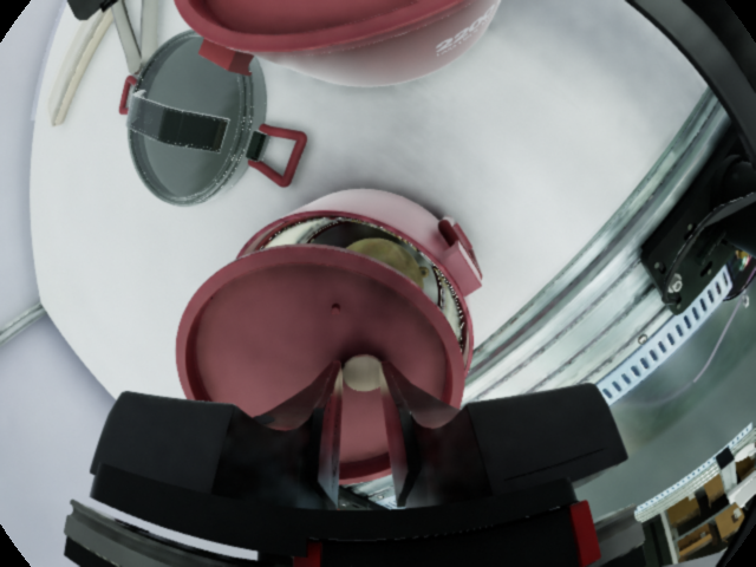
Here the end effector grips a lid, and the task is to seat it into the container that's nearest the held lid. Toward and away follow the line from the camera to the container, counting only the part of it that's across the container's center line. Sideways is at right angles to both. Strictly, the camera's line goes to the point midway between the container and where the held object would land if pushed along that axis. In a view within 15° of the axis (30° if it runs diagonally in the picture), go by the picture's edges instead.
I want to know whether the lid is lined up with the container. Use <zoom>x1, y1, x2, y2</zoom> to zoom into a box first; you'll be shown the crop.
<zoom>160, 60, 590, 490</zoom>
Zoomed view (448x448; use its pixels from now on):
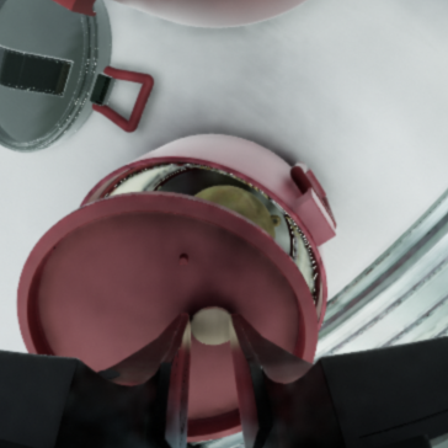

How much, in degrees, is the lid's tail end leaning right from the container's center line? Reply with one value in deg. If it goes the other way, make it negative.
10

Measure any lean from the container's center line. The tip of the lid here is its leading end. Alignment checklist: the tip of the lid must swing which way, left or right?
right

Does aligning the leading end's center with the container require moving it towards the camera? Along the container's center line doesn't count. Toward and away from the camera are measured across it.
Yes

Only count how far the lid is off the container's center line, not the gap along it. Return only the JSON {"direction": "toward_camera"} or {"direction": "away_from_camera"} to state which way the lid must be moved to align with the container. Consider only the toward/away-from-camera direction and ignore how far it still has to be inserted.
{"direction": "toward_camera"}

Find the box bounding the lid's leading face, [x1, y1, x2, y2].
[41, 203, 296, 416]

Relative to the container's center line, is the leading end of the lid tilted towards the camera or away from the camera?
Away

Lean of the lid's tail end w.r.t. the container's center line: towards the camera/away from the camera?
Towards

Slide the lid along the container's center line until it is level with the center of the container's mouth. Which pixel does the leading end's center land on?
[175, 311]

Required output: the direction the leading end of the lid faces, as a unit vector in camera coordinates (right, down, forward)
[-0.04, -0.32, 0.95]

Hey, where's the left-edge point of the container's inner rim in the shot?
[73, 230]

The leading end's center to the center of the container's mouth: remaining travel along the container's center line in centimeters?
1.88 cm

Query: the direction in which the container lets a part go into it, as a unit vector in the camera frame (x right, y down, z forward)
[0.21, -0.41, 0.89]

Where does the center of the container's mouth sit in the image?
[183, 296]

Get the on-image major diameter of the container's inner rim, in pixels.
263 px

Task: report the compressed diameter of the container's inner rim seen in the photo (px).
206 px

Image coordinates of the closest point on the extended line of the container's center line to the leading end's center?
[171, 319]

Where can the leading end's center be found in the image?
[163, 334]

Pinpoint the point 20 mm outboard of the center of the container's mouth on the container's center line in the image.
[170, 320]
